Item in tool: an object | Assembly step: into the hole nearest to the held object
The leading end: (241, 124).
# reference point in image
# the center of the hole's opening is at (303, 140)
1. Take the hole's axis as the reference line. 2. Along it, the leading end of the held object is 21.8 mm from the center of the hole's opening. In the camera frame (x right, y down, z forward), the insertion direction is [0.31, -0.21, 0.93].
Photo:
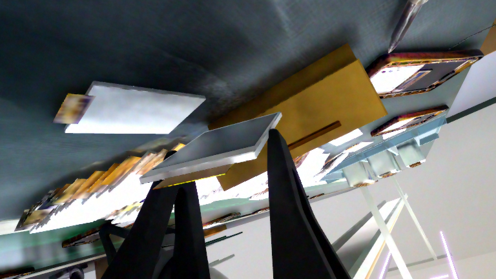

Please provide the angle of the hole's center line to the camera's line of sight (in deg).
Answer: 15°
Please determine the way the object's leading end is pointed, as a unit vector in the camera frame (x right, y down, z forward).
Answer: [0.22, -0.30, 0.93]
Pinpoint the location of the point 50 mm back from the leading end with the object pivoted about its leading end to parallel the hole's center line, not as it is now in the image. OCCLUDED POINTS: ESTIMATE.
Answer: (192, 148)
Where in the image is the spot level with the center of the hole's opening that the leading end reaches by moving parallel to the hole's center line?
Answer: (254, 117)
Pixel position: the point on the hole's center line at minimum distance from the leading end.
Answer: (297, 150)
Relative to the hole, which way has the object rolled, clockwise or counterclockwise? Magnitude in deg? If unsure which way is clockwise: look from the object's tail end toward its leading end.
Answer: Clockwise, 14°
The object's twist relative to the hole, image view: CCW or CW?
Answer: CW
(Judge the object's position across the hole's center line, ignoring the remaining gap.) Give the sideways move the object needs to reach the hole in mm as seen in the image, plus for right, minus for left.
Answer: +28.1 mm
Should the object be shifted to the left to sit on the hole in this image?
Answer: No
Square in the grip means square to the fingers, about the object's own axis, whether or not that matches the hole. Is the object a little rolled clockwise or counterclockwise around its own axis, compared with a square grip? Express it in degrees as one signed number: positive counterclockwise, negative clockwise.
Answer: 2
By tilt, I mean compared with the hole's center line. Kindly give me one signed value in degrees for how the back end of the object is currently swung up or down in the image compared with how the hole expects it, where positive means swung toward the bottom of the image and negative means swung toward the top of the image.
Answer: +5°
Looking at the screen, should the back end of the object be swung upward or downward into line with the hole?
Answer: upward
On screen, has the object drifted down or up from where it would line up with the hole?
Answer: Up
